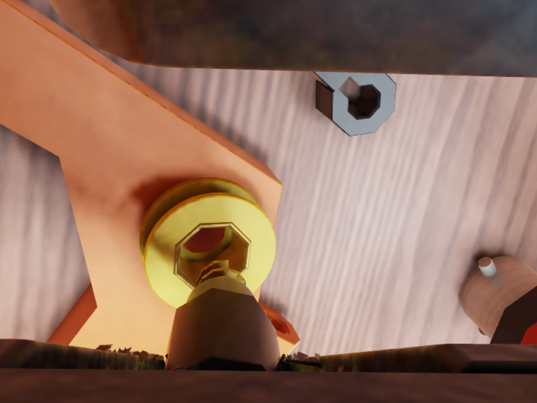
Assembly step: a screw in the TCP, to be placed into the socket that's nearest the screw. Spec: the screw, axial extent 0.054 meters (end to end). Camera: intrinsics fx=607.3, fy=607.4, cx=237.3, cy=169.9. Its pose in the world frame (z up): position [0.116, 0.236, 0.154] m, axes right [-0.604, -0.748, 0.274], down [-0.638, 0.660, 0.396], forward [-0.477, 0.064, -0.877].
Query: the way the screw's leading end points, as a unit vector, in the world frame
[-0.30, -0.07, -0.95]
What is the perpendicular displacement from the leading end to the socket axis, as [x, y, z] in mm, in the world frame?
[4.0, -2.0, 0.0]
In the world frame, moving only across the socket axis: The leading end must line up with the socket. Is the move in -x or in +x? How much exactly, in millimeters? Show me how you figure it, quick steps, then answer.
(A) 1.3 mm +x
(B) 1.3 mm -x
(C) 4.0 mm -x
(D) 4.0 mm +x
Move right ≈ 0.5 mm, along [-0.33, -0.94, 0.00]
Move away from the camera ≈ -4.4 mm, along [-0.94, 0.33, 0.00]
x: 0.5 × -0.33 + -4.4 × -0.94 = 4.0 mm
Answer: D
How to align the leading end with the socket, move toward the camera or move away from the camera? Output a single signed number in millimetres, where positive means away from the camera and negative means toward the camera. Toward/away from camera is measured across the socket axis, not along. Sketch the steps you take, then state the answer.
Leading end at (221, 281), socket at (212, 258)
Gap along the axis ≈ 4.2 mm
Pushed straight in, it lands at (216, 272)
Its miss has a component of 14.5 px away from the camera
Scale that way ≈ 3.26 px/mm
Offset = 14.5 / 3.26 = 4.4 mm
Answer: -4.4
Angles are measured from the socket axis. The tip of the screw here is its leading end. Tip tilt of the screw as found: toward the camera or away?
As found, the tip is tilted 15° away from the camera.
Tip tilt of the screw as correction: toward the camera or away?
As correction, the tip should be tilted 15° toward the camera.
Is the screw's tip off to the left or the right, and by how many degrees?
The right, 9°
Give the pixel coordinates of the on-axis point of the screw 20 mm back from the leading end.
(221, 319)
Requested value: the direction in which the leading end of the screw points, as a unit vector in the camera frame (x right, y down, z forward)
[-0.03, -0.23, 0.97]
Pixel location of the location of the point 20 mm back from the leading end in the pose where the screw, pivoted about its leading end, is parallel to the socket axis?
(243, 331)
